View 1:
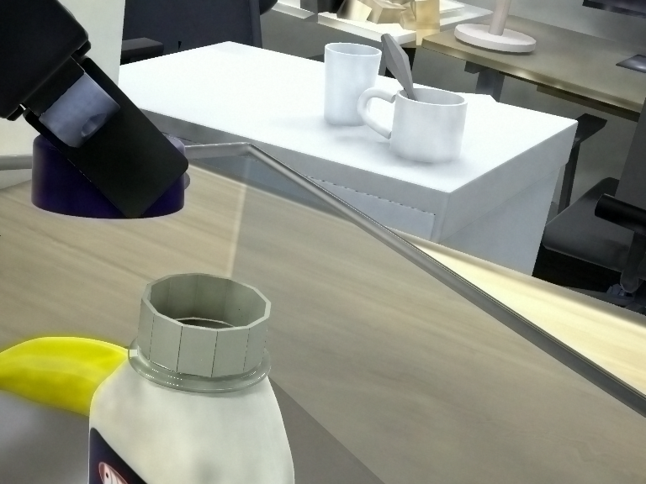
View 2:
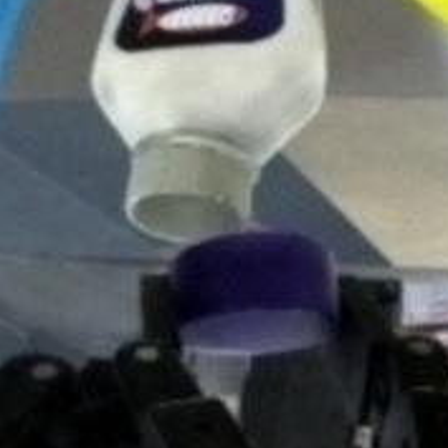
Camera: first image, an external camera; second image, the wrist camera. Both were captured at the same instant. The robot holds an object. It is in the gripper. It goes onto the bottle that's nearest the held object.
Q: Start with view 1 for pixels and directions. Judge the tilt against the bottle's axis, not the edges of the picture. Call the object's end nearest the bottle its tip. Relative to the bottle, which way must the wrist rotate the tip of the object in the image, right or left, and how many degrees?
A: Left, 3 degrees
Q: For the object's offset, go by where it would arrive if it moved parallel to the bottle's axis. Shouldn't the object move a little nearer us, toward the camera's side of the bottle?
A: Yes
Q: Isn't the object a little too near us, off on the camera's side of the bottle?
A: No
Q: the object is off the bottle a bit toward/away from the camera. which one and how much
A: away, 10 mm
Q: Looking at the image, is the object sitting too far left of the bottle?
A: Yes
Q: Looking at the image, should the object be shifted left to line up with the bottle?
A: No
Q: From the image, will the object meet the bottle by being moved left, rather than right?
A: No
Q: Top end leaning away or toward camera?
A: away
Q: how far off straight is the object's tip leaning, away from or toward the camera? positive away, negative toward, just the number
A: -9°
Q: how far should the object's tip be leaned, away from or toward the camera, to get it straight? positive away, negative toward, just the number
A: +9°
